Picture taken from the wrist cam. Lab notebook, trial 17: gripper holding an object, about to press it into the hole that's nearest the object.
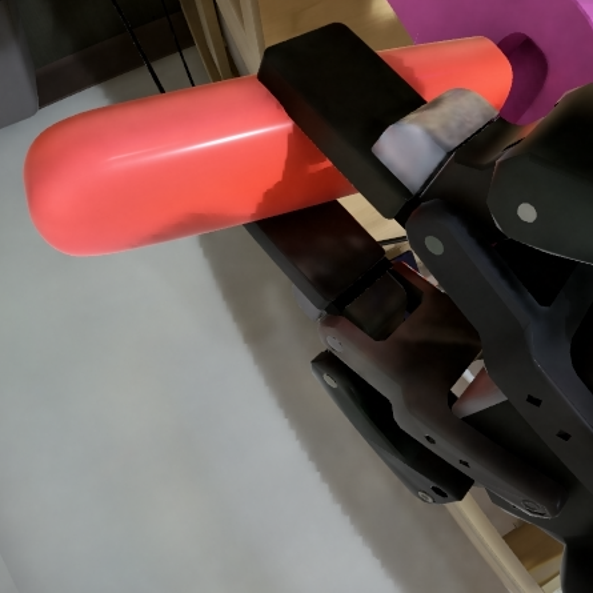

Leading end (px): (463, 104)
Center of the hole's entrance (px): (495, 96)
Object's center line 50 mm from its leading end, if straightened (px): (306, 132)
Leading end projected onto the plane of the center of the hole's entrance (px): (503, 97)
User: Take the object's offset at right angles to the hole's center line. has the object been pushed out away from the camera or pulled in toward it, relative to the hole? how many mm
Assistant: pulled in toward the camera, 2.7 mm
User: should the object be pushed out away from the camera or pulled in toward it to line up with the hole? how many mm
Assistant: pushed out away from the camera, 2.7 mm
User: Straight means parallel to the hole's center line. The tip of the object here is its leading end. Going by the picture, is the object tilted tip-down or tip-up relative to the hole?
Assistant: tip-up
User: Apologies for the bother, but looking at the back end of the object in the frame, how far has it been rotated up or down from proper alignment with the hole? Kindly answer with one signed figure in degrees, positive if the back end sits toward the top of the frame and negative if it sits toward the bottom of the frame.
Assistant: -2.7°
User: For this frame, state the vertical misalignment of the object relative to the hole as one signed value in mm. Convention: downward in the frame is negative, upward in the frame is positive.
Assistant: -0.7 mm
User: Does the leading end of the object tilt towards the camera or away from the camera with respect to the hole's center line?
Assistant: Towards
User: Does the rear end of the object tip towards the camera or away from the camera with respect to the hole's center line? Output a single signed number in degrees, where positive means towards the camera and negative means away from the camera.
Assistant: -4.1
